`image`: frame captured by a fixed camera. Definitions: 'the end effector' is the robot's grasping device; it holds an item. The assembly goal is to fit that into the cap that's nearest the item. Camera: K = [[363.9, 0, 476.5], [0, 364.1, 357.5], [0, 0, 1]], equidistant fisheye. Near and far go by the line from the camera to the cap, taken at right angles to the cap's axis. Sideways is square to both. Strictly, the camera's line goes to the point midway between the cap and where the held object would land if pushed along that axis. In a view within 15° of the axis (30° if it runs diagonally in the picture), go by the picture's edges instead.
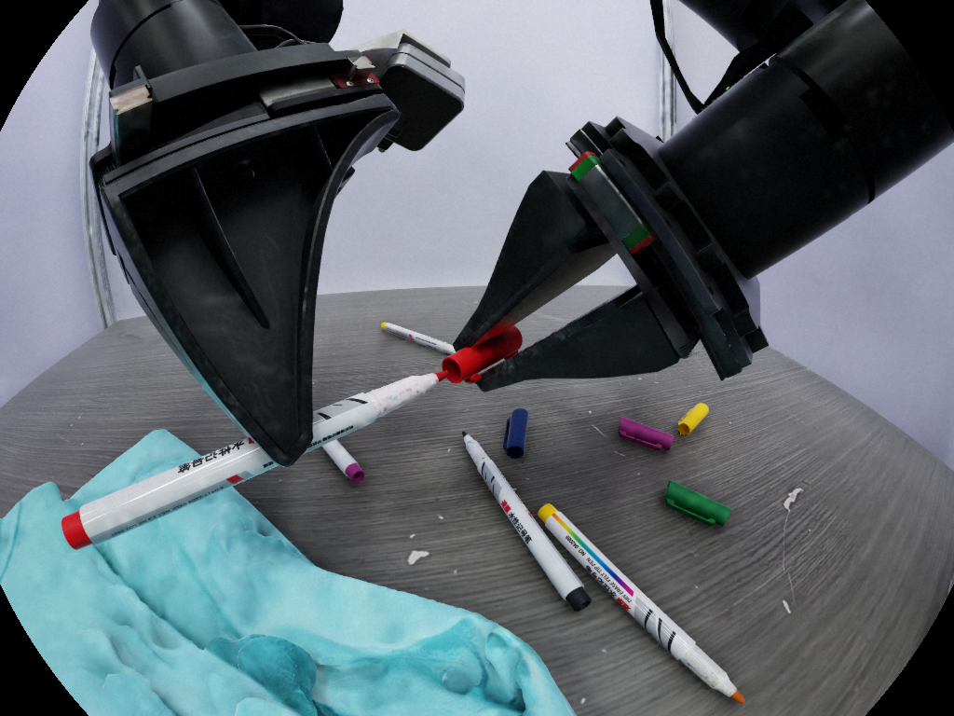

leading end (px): (448, 372)
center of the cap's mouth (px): (451, 370)
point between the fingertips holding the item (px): (312, 429)
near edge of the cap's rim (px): (458, 366)
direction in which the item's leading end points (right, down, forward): [0.66, -0.28, 0.70]
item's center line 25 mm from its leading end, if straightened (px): (397, 400)
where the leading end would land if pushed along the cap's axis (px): (451, 371)
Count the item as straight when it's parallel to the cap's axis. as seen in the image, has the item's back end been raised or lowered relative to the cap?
it's been raised.
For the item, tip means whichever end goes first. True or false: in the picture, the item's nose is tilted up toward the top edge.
False
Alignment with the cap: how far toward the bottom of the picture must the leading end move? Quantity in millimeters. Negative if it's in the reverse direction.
0
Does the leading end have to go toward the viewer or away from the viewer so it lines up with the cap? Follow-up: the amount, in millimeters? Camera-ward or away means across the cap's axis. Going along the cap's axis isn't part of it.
0 mm
